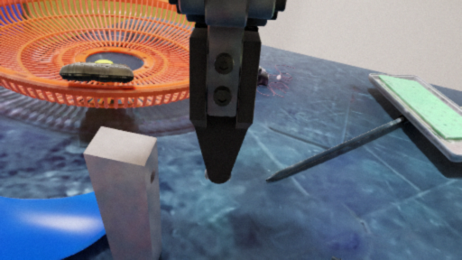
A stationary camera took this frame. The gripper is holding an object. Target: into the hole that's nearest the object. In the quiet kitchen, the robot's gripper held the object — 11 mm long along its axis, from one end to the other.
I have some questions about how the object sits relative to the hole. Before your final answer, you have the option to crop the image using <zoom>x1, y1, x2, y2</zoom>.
<zoom>130, 90, 270, 230</zoom>
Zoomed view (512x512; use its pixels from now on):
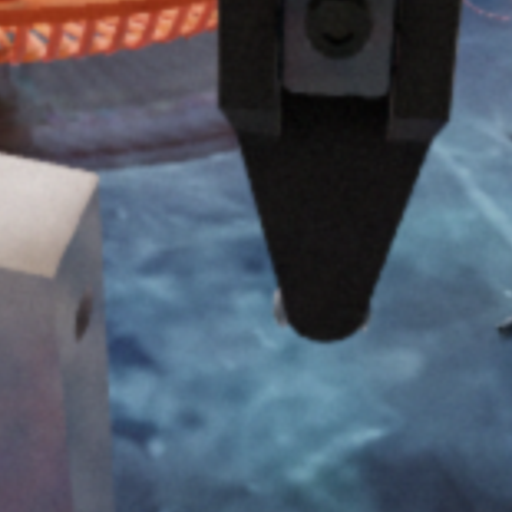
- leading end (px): [274, 295]
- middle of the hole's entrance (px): [84, 312]
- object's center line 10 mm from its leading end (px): [363, 316]
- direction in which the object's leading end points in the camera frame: [-0.97, -0.23, 0.02]
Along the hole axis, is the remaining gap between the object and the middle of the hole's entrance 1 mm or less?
no
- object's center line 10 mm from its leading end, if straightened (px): [363, 313]
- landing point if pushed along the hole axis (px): [79, 254]
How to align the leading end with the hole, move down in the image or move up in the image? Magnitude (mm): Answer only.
down, 6.2 mm
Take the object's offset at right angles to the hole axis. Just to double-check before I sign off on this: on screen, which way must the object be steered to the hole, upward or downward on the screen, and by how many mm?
Downward, 6.2 mm
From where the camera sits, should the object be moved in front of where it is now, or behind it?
behind
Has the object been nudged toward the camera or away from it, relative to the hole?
Toward it
